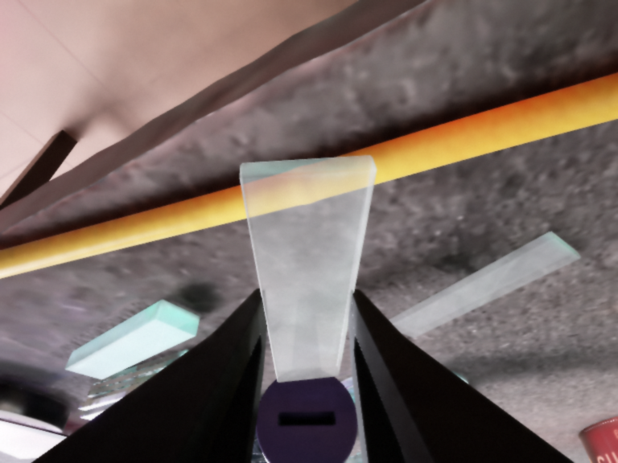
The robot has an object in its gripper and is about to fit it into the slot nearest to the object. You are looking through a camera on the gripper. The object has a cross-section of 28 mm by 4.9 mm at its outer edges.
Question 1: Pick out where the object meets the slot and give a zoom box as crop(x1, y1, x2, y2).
crop(200, 220, 420, 440)
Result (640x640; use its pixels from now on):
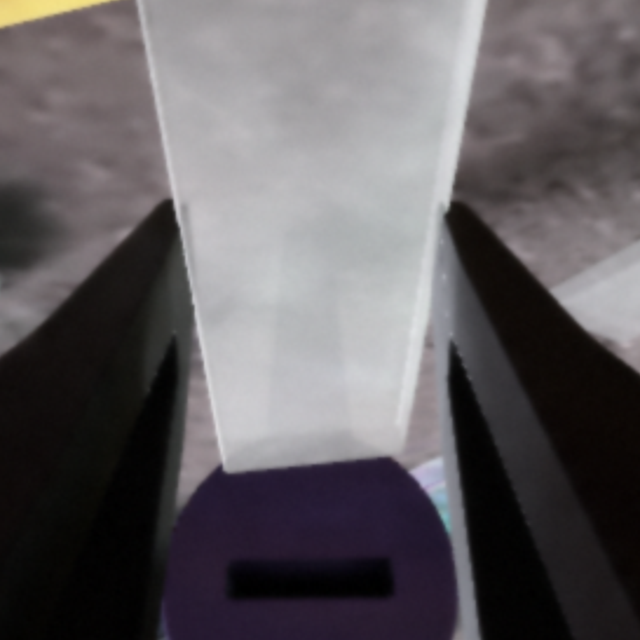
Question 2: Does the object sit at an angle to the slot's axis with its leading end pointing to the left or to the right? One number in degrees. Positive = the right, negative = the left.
0
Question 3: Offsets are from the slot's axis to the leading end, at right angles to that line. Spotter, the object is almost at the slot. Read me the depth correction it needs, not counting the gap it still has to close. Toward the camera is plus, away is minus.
+10 mm
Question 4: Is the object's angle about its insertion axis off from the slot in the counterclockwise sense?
Yes.
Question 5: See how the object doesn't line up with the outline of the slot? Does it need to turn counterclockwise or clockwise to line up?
clockwise
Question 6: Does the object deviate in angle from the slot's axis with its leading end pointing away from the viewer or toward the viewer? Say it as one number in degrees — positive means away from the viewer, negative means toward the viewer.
0
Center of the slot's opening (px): [309, 578]
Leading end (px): [313, 449]
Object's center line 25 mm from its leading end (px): [313, 383]
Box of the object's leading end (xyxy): [222, 424, 403, 474]
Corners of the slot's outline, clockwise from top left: [226, 560], [392, 557], [394, 596], [225, 599]
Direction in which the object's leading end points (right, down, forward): [0.00, 0.66, 0.75]
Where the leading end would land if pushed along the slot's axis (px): [312, 518]
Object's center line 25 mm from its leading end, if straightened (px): [313, 382]
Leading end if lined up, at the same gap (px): [310, 515]
